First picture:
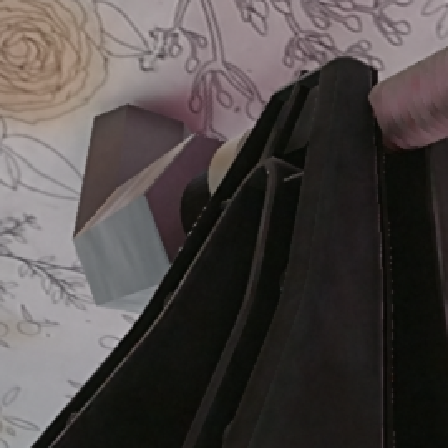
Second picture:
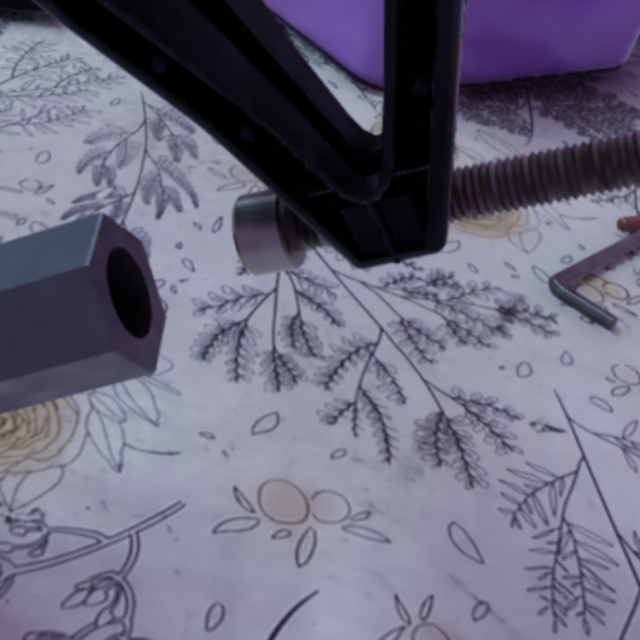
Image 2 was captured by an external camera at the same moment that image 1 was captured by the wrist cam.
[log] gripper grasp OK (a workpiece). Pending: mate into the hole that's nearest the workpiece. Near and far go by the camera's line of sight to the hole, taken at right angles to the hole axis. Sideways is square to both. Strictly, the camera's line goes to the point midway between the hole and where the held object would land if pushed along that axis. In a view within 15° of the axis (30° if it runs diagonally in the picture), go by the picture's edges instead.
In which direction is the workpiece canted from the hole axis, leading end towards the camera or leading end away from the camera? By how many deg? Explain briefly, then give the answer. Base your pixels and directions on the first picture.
If it were straight, the workpiece would be seen about 27° from end-on
It's seen about 33° from end-on
Its rear end leans 33 - 27 = 6° away from the camera, so its leading end points towards the camera
Answer: Towards, 6 deg

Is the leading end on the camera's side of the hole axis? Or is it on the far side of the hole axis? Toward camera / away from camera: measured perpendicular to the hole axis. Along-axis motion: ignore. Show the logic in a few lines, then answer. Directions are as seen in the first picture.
The first picture: leading end at (249, 184), hole at (225, 213)
The second picture: leading end at (246, 236), hole at (129, 292)
Let g be the gap along the axis, d the offset away from the first picture's camera, and s the offset downward in the first picture
s ≈ -2.3 mm
In the first picture it looks 4.5 mm out along the axis: 0.42 g + 0.91 d + 0.02 s = 4.5
In the second picture it looks 20.2 mm out along the axis: 0.92 g - 0.13 d - 0.37 s = 20.2
Solving: g = 20.4 mm, d = -4.4 mm
Answer: Camera's side
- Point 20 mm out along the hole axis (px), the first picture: (280, 188)
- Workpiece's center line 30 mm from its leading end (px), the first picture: (382, 122)
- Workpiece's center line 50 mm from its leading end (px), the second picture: (563, 173)
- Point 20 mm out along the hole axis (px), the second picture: (243, 259)
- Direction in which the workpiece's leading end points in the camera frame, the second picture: [-0.92, 0.18, 0.34]
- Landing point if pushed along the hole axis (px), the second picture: (132, 269)
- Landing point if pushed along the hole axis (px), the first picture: (195, 211)

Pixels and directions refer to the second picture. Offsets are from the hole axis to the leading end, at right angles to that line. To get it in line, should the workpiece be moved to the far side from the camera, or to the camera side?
To the camera side, 3.7 mm.

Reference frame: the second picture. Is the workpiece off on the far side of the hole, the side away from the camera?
Yes
